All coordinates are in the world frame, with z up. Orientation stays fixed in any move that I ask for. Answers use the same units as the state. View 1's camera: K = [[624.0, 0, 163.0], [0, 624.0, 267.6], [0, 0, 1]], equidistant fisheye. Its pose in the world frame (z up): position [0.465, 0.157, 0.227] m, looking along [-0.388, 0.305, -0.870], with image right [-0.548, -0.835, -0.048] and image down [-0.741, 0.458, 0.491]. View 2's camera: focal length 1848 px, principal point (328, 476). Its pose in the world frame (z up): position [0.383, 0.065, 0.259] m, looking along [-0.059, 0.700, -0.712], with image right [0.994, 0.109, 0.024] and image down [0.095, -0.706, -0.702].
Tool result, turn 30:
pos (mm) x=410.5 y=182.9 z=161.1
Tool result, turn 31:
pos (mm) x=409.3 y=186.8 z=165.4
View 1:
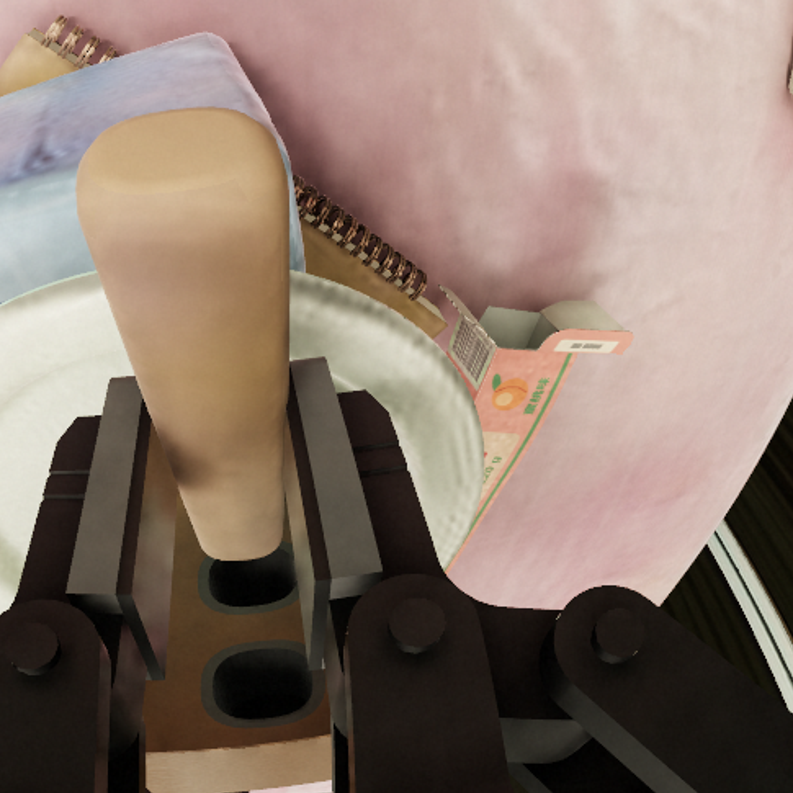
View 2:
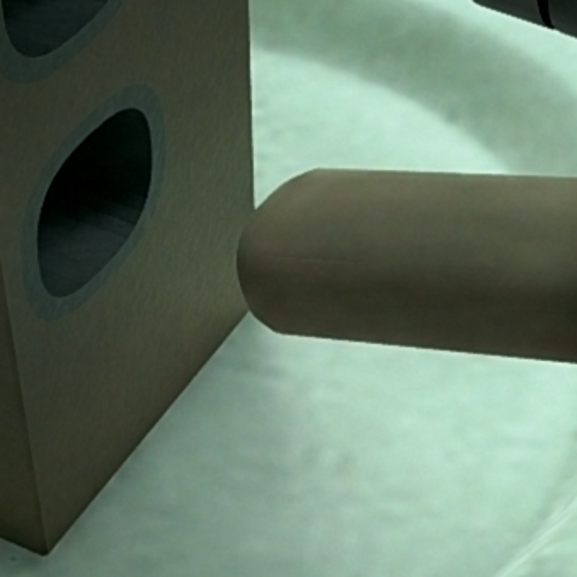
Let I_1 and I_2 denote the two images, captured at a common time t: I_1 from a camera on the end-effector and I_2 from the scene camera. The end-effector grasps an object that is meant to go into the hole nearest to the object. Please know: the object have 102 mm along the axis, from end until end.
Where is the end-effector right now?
x=409.3 y=186.8 z=165.4
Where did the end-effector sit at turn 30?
x=410.5 y=182.9 z=161.1
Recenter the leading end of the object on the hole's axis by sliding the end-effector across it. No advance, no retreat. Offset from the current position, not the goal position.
x=-0.1 y=-0.3 z=-2.3
